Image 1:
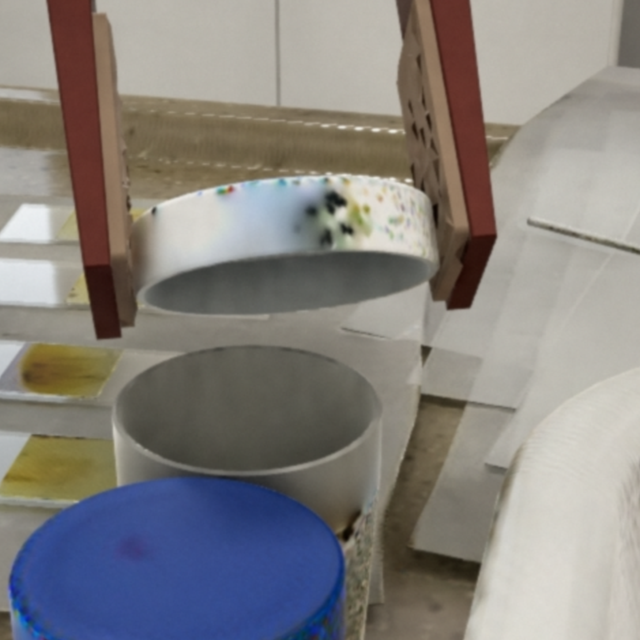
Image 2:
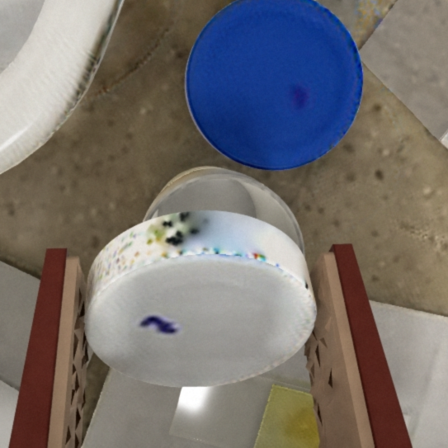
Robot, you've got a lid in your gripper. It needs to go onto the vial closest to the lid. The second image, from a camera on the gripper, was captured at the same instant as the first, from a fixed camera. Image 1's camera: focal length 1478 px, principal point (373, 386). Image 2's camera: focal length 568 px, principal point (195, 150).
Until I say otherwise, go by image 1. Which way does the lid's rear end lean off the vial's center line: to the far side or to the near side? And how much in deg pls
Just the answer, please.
36° to the far side

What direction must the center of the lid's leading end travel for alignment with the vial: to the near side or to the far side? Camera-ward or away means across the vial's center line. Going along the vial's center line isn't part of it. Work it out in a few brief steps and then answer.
Image 1: leading end at (288, 286), vial at (247, 403)
Image 2: leading end at (198, 286), vial at (220, 259)
Let g be the gap along the axis, d the offset away from image 1's camera, and s the offset to the right in image 1
s ≈ 6.0 mm
In image 1 it looks 16.3 mm out along the axis: 0.88 g + 0.48 d - 0.01 s = 16.3
In image 2 it looks 3.3 mm out along the axis: 0.26 g + 0.87 d - 0.42 s = 3.3
Solving: g = 17.9 mm, d = 1.4 mm
=> near side

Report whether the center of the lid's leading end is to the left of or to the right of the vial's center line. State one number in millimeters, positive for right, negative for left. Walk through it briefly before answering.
Leading end at (288, 286), vial at (247, 403)
Gap along the axis ≈ 17.9 mm
Pushed straight on, it lands at (289, 398)
Its miss has a component of 41.5 px right
Scale that way ≈ 6.91 px/mm
Offset = 41.5 / 6.91 = 6.0 mm
=> 6.0

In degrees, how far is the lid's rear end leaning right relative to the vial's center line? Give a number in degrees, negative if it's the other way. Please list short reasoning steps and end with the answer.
Leading end at (288, 286)
10 mm back along its center line: (281, 216)
If it were straight, that would be at (287, 219)
The difference has a component of 5.5 px left
At about 7.22 px/mm, that's 5.5 / 7.22 = 0.8 mm
Its rear end leans asin(0.8 / 10) = 5° that way, so its leading end points right
=> -5
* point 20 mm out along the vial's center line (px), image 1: (244, 276)
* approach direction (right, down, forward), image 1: [-0.02, 0.88, 0.47]
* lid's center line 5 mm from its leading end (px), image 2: (199, 307)
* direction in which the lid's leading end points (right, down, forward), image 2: [-0.06, -0.64, 0.77]
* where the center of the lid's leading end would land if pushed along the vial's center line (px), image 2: (194, 262)
